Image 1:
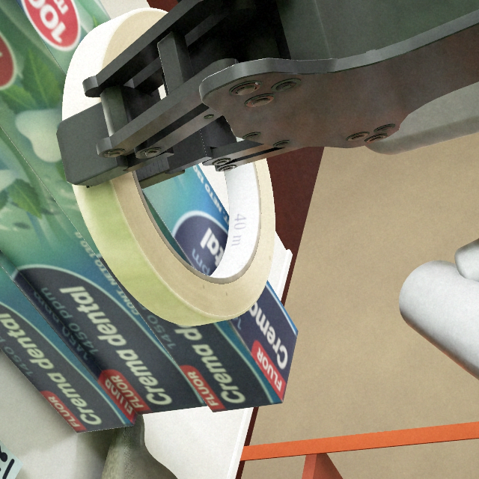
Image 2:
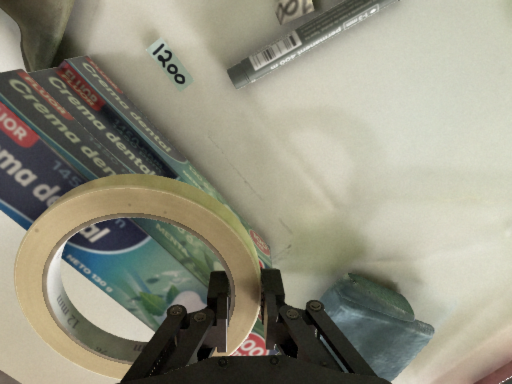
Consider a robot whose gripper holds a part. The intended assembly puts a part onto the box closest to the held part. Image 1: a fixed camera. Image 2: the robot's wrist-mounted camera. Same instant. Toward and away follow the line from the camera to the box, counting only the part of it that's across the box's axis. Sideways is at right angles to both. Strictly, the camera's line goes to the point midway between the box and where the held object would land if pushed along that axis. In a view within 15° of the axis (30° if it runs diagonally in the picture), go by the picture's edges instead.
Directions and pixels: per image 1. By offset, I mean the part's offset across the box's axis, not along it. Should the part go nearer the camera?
No
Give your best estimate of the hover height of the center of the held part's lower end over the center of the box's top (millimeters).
1.3 mm
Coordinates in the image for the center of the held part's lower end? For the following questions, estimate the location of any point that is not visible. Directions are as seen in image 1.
x=169, y=172
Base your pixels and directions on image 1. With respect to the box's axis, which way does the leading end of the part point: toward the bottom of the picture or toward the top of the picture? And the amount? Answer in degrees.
Down, 0.3 degrees
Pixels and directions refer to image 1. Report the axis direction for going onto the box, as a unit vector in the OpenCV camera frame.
[-0.87, 0.22, 0.44]
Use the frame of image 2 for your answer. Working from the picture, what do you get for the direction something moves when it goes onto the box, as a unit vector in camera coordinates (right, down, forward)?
[-0.03, -0.40, 0.92]
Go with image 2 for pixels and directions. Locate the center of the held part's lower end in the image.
x=147, y=278
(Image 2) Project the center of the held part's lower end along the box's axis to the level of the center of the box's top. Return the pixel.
x=148, y=277
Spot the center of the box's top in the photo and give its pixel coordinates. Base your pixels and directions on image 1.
x=185, y=196
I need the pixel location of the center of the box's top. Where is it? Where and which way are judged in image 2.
x=123, y=263
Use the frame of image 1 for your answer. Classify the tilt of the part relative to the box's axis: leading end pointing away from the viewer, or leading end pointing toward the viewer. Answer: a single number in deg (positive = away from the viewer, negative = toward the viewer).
1.1
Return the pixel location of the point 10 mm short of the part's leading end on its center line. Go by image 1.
x=193, y=165
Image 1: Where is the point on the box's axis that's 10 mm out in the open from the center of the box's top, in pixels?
x=210, y=189
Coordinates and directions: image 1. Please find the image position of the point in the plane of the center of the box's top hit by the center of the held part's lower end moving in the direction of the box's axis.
x=166, y=173
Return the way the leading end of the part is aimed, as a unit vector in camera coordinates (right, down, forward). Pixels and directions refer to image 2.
[-0.05, -0.40, 0.91]
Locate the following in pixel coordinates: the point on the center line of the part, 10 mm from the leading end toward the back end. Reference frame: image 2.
x=142, y=292
